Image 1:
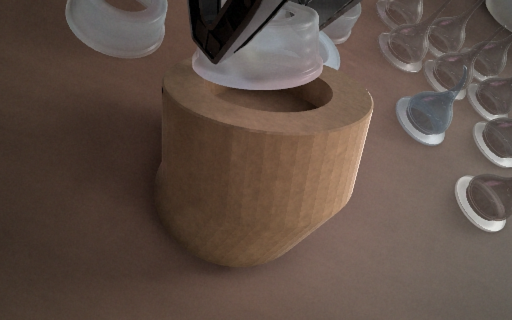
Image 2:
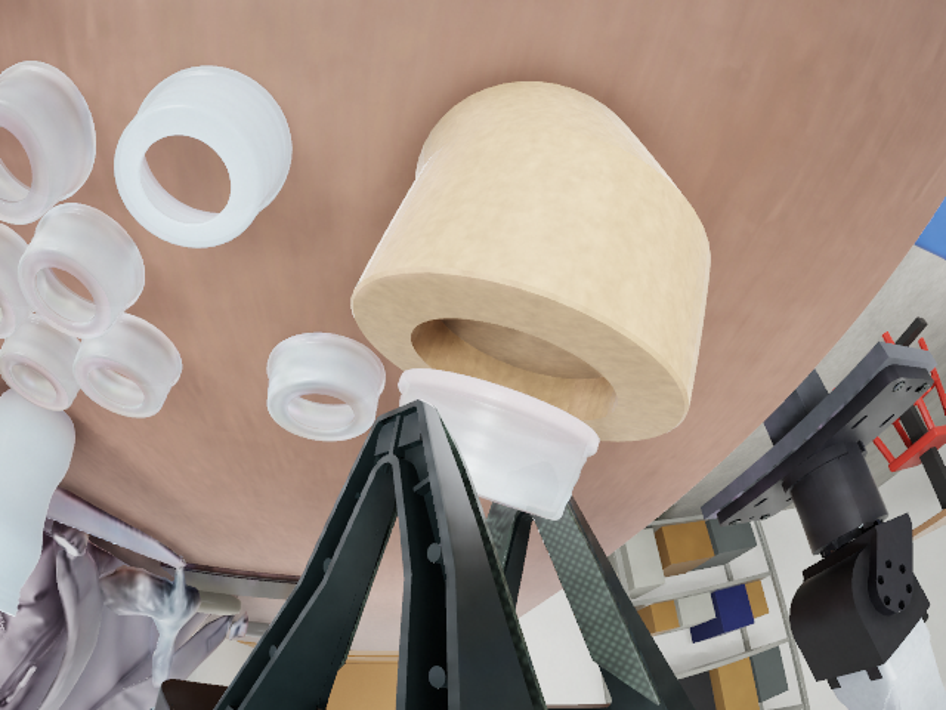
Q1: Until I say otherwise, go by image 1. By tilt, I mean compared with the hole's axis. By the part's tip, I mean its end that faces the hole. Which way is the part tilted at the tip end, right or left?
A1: Right
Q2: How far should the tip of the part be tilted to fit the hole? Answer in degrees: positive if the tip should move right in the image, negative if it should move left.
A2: -4°
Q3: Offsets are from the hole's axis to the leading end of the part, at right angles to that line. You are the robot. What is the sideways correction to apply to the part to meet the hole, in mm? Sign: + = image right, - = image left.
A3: +4.6 mm
